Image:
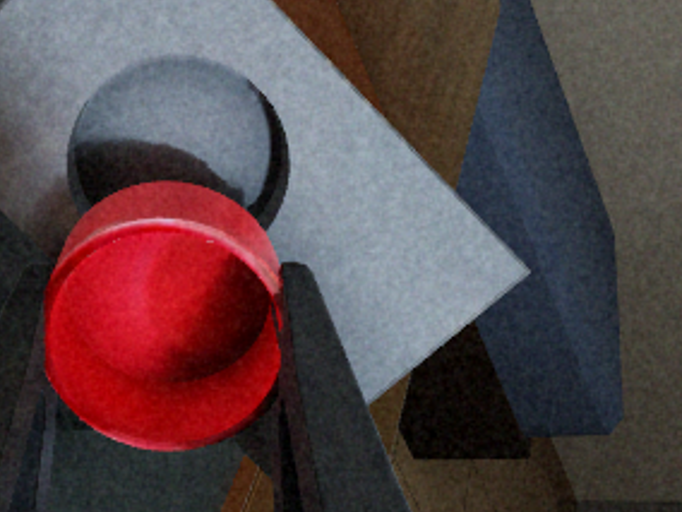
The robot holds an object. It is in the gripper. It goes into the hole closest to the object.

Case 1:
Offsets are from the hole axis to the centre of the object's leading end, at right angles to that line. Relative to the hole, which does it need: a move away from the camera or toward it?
toward
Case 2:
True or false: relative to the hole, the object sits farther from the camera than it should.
True
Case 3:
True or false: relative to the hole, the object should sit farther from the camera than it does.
False
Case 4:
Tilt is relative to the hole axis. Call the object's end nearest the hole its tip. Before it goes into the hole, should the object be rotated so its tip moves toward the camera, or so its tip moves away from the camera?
It should be rotated so its tip moves away from the camera.
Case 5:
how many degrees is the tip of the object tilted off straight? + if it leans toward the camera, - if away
+5.7°
